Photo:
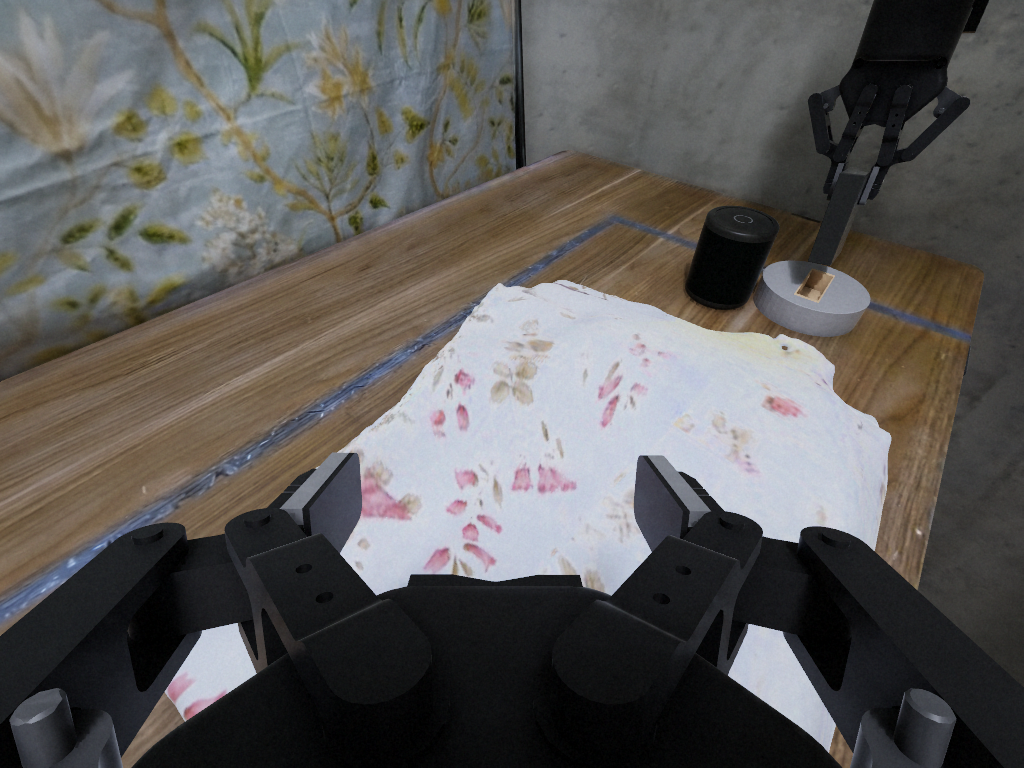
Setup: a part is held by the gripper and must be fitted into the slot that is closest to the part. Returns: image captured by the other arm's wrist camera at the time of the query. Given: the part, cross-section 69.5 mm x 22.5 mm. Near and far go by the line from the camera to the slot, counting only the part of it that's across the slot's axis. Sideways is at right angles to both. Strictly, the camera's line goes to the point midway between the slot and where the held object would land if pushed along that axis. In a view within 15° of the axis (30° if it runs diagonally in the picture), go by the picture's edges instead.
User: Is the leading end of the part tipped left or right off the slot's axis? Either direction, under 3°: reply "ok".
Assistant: right
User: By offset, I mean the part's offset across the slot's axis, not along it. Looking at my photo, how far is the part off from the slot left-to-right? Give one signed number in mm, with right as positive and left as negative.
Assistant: -5.1 mm
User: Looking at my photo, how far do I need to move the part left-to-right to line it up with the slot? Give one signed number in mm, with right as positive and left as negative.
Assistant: +5.1 mm
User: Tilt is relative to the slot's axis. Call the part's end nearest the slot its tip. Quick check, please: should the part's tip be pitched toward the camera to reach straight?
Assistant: No
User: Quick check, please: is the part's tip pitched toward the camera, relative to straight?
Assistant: Yes
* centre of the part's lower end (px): (824, 257)
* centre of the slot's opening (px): (815, 284)
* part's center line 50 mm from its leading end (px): (841, 212)
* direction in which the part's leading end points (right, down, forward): [-0.03, 0.85, 0.53]
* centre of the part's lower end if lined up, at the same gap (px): (829, 257)
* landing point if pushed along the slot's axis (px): (810, 284)
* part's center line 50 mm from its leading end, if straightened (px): (846, 215)
